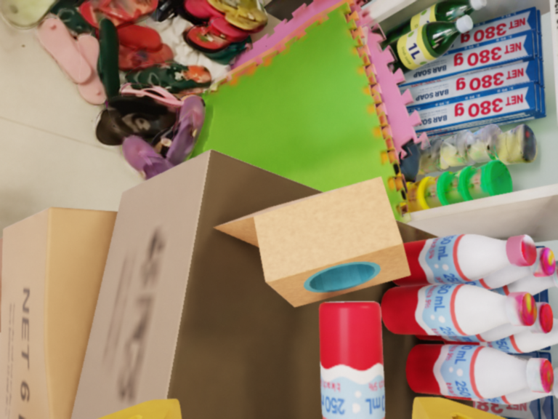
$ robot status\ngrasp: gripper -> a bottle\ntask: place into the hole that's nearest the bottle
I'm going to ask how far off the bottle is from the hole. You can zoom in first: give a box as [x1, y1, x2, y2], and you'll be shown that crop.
[200, 189, 430, 419]
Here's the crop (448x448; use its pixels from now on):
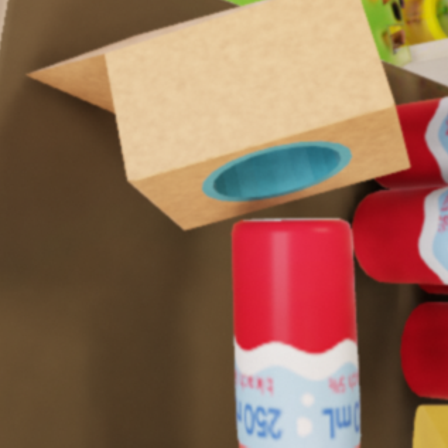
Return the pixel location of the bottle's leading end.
[290, 219]
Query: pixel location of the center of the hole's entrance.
[276, 173]
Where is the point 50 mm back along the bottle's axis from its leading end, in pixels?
[295, 354]
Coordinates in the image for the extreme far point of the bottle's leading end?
[294, 218]
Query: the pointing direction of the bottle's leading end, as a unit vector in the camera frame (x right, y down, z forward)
[-0.01, -0.99, 0.16]
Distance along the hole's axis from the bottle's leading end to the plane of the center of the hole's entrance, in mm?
10 mm
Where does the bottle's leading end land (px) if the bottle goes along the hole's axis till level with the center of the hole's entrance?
[284, 195]
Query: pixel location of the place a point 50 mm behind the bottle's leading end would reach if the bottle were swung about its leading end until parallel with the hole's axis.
[324, 351]
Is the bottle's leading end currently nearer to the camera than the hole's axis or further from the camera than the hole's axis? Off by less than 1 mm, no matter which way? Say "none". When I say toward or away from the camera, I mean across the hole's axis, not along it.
further
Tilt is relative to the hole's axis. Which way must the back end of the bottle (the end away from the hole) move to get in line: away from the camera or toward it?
Toward it
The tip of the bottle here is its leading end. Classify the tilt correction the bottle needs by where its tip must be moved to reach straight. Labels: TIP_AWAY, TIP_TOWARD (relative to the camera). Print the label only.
TIP_AWAY
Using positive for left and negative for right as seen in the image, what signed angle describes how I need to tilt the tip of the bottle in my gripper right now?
13°
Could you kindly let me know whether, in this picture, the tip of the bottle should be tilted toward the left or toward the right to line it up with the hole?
The tip should be tilted toward the left.
